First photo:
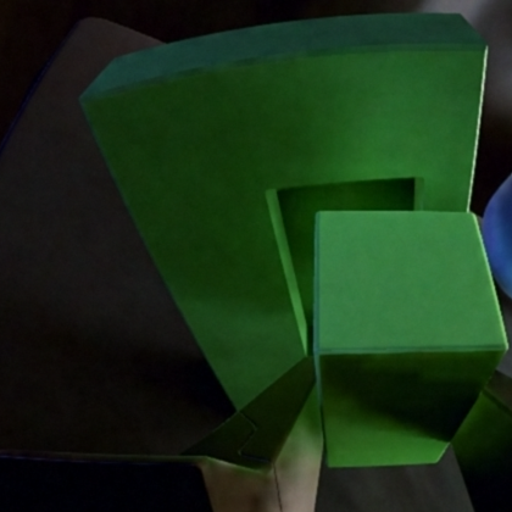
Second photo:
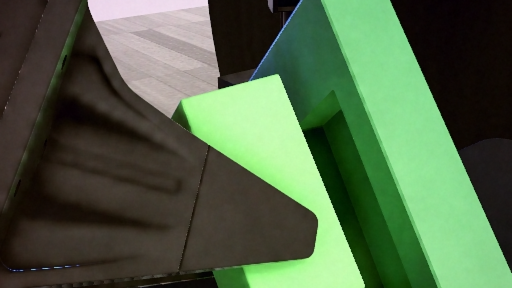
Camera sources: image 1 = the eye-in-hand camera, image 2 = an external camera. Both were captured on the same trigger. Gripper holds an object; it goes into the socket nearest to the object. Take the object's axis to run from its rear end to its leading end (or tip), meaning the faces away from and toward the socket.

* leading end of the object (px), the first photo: (384, 305)
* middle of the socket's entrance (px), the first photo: (353, 284)
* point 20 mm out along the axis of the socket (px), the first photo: (358, 347)
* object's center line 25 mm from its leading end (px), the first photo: (393, 409)
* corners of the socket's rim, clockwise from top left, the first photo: (264, 190), (424, 176), (414, 349), (306, 358)
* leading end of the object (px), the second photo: (300, 187)
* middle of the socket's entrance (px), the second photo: (347, 210)
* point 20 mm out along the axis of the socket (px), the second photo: (288, 228)
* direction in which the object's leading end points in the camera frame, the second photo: [0.88, -0.28, 0.39]
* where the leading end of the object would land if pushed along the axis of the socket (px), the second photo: (346, 175)
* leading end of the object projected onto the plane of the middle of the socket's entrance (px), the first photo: (378, 257)
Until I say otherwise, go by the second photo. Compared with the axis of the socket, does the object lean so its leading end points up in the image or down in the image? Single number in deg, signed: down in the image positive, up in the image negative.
-5
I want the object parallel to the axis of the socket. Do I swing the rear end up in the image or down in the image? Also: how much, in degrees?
up, 5°
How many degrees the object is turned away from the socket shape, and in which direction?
5° clockwise
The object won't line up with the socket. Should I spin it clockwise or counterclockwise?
Spin it 5° counterclockwise.
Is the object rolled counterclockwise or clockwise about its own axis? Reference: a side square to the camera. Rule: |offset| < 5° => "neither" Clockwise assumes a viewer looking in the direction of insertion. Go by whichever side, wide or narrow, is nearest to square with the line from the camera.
neither
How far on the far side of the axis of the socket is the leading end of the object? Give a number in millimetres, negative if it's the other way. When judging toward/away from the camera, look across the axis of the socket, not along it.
-5.3
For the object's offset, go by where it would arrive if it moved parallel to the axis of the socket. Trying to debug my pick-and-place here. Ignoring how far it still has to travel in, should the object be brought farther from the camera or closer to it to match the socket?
Farther
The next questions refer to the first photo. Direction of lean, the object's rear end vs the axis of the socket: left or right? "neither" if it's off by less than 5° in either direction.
neither
